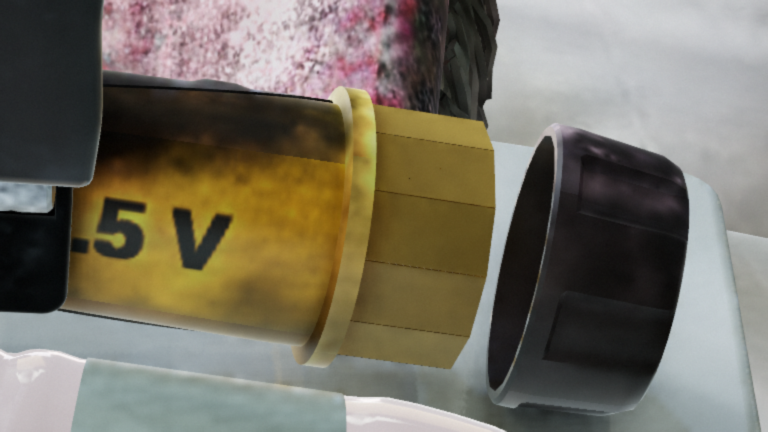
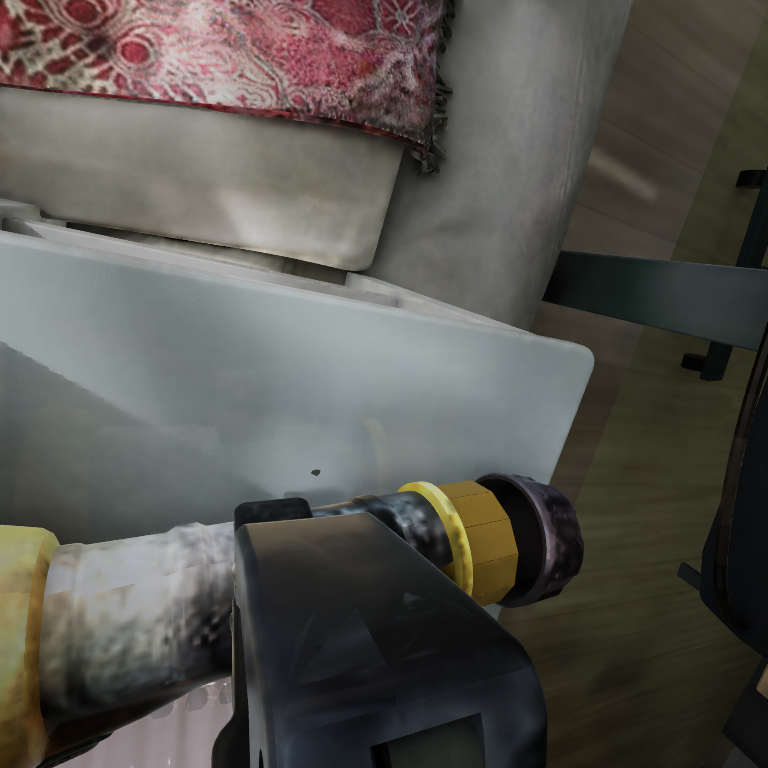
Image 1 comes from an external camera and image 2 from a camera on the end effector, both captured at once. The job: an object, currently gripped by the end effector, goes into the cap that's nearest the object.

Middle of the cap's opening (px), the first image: (520, 262)
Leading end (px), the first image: (458, 245)
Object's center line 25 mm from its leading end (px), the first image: (323, 226)
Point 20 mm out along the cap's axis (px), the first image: (412, 239)
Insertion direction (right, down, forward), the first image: [0.97, 0.21, 0.08]
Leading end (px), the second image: (475, 539)
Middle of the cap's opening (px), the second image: (496, 537)
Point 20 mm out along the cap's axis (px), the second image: (458, 539)
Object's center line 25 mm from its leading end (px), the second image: (422, 551)
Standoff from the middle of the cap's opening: 11.6 mm
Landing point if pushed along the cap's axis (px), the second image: (497, 537)
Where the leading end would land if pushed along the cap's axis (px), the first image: (521, 259)
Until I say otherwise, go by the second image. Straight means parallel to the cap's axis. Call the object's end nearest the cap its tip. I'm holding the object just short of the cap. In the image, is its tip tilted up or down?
Up
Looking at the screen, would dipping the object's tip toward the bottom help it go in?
Yes
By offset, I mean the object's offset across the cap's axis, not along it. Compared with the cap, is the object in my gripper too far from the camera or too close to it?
It's too close to the camera.
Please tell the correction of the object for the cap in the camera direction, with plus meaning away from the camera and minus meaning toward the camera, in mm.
+0.6 mm
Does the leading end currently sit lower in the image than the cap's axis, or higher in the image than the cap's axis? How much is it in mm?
0.2 mm lower
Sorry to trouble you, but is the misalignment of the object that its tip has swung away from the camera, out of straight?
No
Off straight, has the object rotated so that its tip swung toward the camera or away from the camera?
Toward the camera
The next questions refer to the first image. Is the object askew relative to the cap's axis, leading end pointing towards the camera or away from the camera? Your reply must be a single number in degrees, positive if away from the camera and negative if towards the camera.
7
